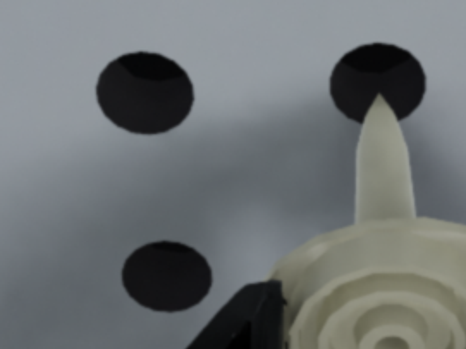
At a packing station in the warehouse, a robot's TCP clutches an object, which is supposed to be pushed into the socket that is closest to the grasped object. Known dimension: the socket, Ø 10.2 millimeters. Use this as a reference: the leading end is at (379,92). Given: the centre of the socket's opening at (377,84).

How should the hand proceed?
It's lined up and straight, so guide it straight in.
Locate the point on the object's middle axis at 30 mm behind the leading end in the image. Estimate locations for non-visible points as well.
(388,280)
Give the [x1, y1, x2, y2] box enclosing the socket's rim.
[329, 43, 426, 125]
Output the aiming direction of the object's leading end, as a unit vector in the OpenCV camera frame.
[-0.03, -0.51, 0.86]
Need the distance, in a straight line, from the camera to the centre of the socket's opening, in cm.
15.1 cm
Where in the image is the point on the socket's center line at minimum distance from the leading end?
(378,90)
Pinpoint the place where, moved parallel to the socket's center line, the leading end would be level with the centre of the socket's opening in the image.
(378,86)
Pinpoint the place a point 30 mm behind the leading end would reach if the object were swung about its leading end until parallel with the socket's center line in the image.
(392,273)
